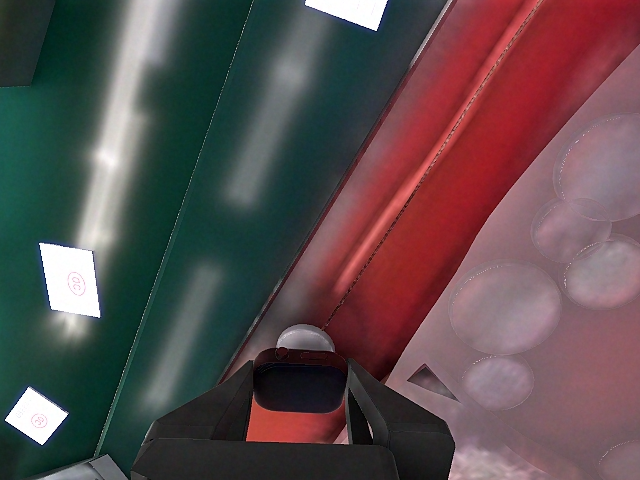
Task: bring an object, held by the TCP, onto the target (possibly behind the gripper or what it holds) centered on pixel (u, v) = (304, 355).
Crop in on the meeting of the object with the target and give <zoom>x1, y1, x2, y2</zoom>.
<zoom>220, 300, 350, 430</zoom>
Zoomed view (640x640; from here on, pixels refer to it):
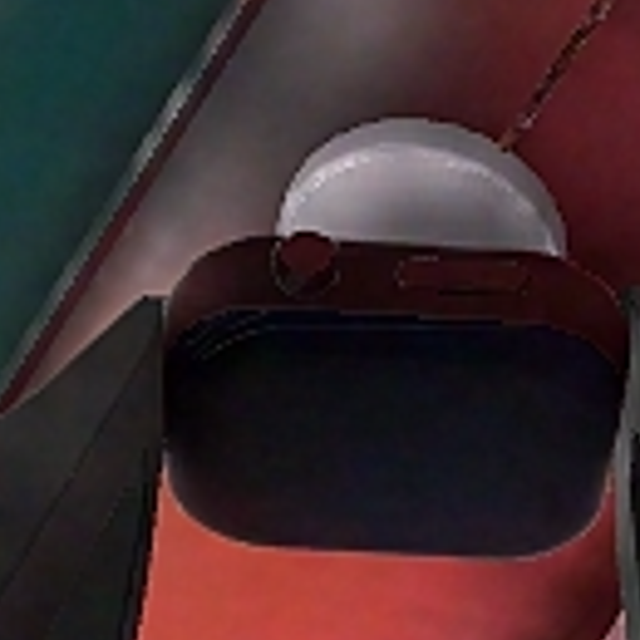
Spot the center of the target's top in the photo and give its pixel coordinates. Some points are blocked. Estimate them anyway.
(415, 273)
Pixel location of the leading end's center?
(395, 348)
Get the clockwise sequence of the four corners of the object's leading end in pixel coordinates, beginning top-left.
(189, 216), (618, 242), (580, 466), (194, 443)
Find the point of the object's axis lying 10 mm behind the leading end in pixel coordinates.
(389, 438)
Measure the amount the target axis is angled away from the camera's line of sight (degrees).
39
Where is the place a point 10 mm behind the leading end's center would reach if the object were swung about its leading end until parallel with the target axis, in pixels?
(376, 419)
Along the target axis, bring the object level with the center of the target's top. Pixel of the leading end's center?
(412, 286)
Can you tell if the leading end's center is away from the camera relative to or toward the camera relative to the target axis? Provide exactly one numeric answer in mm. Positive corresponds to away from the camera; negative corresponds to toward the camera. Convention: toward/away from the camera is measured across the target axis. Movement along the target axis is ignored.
2
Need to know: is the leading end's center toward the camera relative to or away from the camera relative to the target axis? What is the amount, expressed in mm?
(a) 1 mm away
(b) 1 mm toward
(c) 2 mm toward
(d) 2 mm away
d
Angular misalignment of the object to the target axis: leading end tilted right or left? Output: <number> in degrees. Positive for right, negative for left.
-9
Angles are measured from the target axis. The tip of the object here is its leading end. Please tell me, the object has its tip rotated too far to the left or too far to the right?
Too far to the left.
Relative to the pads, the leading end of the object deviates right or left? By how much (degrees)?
1° right
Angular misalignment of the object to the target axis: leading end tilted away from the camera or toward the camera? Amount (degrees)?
13° toward
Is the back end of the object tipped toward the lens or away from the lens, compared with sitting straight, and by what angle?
Away from the lens, 13°
